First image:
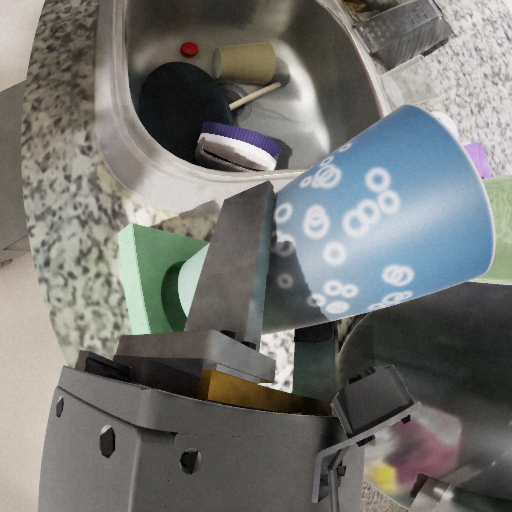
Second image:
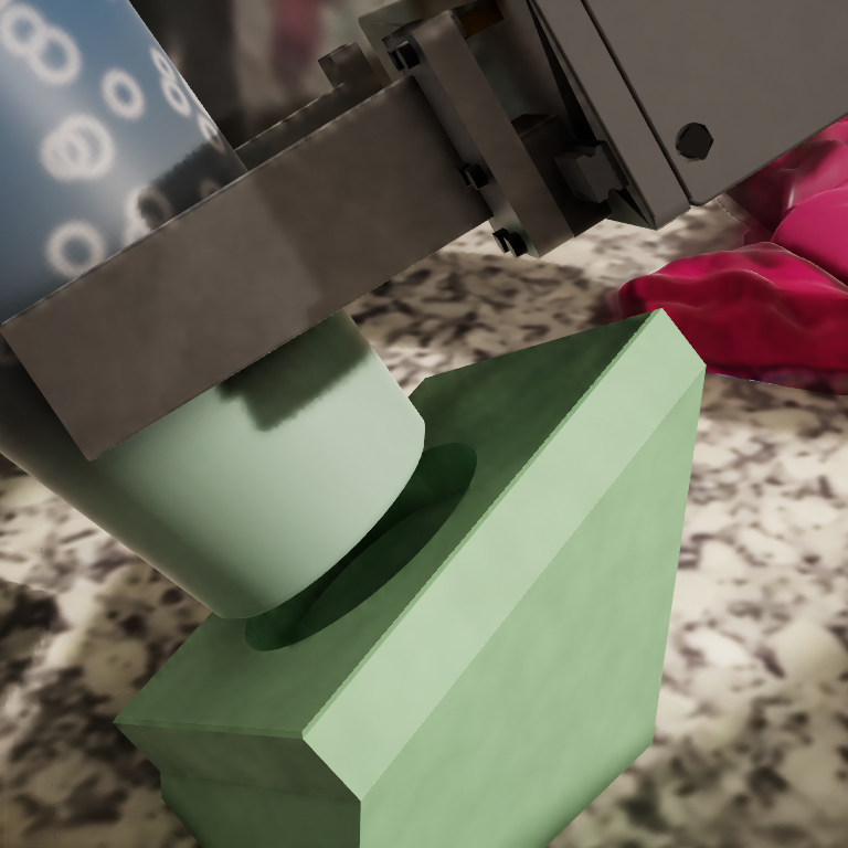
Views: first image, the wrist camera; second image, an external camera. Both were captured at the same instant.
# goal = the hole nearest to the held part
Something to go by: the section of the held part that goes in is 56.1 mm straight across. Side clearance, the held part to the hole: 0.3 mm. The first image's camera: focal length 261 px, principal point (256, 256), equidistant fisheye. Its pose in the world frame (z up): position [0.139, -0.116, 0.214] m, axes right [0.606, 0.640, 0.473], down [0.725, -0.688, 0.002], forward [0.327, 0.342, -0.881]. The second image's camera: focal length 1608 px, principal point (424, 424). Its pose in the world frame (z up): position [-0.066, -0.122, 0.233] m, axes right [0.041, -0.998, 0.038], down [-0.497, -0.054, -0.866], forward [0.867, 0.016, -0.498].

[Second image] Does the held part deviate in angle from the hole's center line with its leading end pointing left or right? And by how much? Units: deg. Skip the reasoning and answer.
3 deg right
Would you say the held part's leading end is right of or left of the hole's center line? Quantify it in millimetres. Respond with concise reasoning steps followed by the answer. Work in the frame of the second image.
Leading end at (325, 520), hole at (359, 543)
Gap along the axis ≈ 7.1 mm
Pushed straight in, it lands at (348, 546)
Its miss has a component of 10.6 px left
Scale that way ≈ 5.23 px/mm
Offset = 10.6 / 5.23 = 2.0 mm
Final answer: 2.0 mm left
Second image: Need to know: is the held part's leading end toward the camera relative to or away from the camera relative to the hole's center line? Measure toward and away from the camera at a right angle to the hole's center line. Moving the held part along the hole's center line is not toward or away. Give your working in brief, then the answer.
The second image: leading end at (325, 520), hole at (359, 543)
The first image: leading end at (208, 299), hole at (196, 304)
Let g be the gap along the axis, d the offset away from the second image's camera, and s the offset to the right in the second image
s ≈ -2.0 mm
In the second image it looks 7.6 mm out along the axis: 0.96 g + 0.29 d = 7.6
In the first image it looks -0.1 mm across the axis (down is positive): 0.57 d + 0.82 s = -0.1
Solving: g = 7.1 mm, d = 2.7 mm
Final answer: Away
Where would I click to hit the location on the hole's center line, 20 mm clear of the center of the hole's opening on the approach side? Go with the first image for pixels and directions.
(221, 294)
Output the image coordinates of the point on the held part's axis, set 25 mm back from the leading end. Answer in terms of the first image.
(241, 285)
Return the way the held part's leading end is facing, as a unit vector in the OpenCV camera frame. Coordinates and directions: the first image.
[-0.83, 0.41, 0.38]
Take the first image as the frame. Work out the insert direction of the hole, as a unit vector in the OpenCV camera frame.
[-0.84, 0.37, 0.40]
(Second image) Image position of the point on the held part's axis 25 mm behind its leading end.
(235, 428)
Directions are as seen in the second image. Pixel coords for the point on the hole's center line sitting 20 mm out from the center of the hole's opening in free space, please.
(292, 466)
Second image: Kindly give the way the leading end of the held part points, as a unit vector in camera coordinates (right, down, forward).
[0.65, 0.71, 0.28]
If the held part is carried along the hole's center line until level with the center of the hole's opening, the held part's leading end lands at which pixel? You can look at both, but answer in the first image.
(200, 302)
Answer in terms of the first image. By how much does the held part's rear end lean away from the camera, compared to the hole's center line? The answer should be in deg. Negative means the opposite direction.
1
